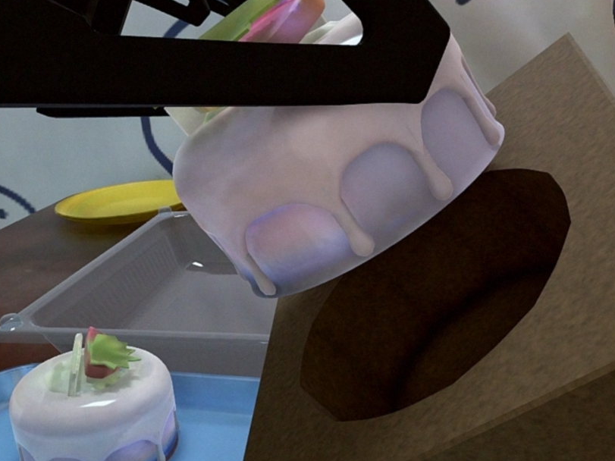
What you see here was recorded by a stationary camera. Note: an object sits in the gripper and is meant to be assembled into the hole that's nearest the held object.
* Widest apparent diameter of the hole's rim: 331 px
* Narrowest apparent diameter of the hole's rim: 159 px
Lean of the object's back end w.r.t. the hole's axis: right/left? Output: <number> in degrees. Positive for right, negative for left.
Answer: +10
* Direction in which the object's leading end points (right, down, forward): [0.58, 0.78, 0.23]
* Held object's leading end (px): [369, 208]
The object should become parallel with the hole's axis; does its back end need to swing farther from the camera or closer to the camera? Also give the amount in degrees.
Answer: 6° closer
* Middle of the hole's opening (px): [417, 287]
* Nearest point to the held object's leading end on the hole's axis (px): [375, 244]
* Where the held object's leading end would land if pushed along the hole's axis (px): [408, 247]
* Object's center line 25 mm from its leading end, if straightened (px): [295, 132]
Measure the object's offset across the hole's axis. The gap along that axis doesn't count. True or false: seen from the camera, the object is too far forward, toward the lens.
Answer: False
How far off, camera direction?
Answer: 18 mm too far from the camera.
